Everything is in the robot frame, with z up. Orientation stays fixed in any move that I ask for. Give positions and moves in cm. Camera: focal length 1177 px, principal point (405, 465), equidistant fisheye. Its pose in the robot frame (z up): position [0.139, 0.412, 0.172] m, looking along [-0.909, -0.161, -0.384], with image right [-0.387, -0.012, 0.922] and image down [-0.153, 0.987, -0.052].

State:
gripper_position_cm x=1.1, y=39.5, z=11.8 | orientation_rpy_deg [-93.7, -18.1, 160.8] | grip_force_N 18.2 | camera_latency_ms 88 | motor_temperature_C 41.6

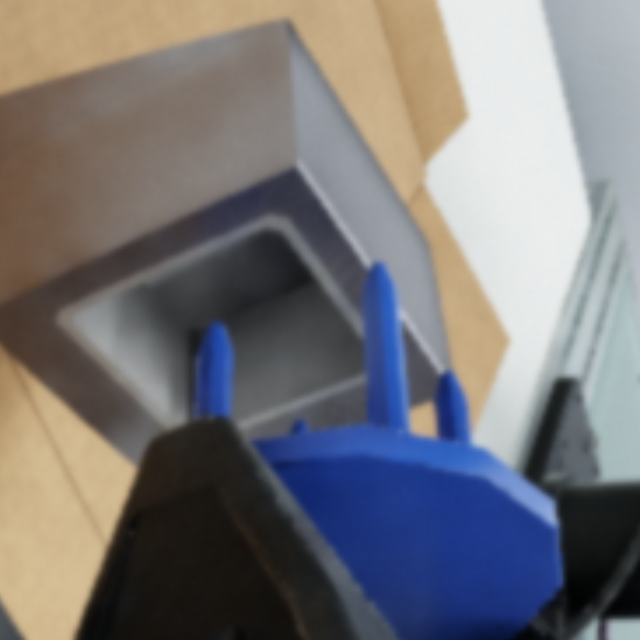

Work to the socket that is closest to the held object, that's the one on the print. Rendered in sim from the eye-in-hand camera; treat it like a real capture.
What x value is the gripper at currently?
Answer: 1.1
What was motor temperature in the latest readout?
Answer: 41.6 C
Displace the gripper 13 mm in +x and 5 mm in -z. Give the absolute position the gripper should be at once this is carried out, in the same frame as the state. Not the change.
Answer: x=2.4, y=39.5, z=11.3
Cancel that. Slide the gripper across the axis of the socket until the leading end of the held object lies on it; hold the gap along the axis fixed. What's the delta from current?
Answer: x=0.5, y=0.2, z=-1.4
